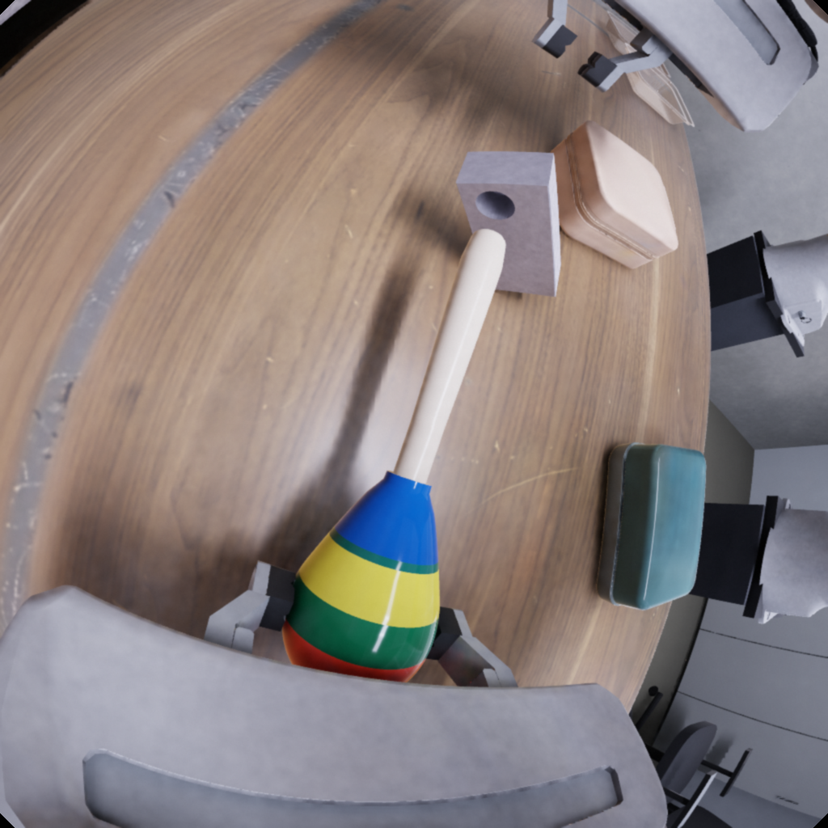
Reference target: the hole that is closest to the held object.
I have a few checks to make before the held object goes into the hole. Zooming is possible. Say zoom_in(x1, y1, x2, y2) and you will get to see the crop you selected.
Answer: zoom_in(360, 120, 640, 400)
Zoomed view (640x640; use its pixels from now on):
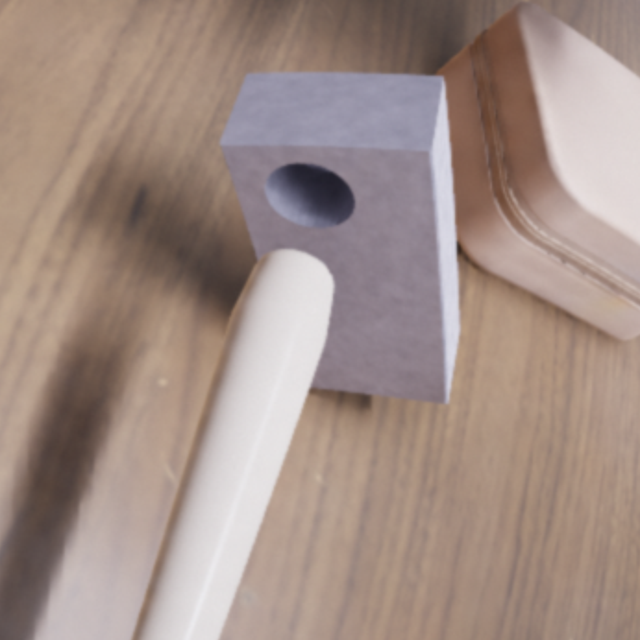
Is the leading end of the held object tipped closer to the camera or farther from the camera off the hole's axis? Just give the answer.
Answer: Closer
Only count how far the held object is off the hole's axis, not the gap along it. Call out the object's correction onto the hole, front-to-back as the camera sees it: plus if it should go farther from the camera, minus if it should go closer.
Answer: +4 mm
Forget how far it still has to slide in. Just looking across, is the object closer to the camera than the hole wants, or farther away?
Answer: closer
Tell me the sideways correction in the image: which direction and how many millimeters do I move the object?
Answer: Left, 2 mm
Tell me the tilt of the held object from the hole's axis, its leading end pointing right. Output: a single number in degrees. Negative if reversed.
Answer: 2
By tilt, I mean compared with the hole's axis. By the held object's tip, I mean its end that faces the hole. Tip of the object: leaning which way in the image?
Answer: Right
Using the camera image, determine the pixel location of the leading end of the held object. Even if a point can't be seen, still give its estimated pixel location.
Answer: [298, 265]
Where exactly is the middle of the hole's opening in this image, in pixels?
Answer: [309, 196]
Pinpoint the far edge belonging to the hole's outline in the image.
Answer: [301, 225]
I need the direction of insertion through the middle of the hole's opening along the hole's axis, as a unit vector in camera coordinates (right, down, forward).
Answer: [0.30, -0.93, 0.22]
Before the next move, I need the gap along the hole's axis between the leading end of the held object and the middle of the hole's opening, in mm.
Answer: 23 mm
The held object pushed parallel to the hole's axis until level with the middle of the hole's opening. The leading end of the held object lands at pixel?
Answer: [321, 185]
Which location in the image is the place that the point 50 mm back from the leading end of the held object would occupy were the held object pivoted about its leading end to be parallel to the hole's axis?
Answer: [230, 498]
